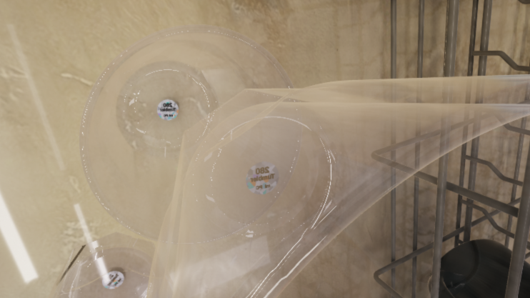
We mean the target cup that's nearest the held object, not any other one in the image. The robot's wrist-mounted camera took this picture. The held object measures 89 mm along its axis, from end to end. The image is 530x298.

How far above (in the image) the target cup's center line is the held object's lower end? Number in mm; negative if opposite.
-11.2
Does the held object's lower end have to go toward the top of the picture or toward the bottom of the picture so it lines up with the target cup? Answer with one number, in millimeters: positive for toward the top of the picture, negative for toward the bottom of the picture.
11.2
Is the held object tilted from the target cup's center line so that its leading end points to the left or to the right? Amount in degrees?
Right, 7°
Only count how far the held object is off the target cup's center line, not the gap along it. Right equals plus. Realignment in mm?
-15.9 mm
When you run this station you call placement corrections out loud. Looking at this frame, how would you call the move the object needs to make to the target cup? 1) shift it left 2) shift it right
1
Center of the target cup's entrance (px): [208, 143]
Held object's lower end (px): [260, 175]
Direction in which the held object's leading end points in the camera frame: [-0.32, -0.26, 0.91]
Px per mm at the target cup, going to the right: 2.7
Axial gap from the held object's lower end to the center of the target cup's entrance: 11.4 mm
